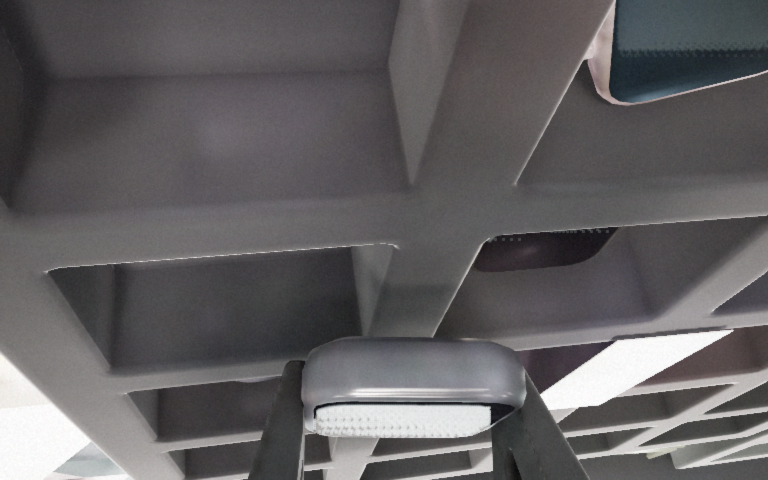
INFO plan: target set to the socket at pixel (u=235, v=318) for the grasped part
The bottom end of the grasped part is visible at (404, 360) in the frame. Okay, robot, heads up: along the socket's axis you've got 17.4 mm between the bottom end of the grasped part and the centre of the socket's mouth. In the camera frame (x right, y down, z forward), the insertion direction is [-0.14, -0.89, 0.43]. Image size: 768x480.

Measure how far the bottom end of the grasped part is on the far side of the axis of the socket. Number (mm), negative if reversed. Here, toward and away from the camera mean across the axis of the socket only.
-13.9
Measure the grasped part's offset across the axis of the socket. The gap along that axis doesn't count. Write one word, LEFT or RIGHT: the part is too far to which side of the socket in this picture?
RIGHT
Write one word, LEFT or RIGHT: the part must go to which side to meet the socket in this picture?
LEFT
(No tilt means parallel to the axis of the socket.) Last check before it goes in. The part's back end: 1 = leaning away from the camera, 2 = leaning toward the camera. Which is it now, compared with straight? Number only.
1
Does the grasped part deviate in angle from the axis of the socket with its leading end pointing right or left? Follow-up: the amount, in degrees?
right, 8°
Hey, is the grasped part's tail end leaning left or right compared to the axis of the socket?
left
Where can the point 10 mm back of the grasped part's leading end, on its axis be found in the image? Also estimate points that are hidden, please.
(405, 415)
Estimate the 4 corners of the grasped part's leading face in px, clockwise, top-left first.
(315, 330), (520, 334), (471, 383), (314, 381)
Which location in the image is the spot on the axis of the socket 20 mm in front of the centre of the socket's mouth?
(241, 414)
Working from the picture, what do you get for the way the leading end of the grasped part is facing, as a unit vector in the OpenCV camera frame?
[-0.01, -0.93, 0.38]
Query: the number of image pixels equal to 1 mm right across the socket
4.9
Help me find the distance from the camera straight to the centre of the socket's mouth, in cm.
15.8 cm
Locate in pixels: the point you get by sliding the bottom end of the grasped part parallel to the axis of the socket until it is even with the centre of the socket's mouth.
(390, 274)
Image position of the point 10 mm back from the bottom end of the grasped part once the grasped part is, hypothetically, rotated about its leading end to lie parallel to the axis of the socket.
(413, 414)
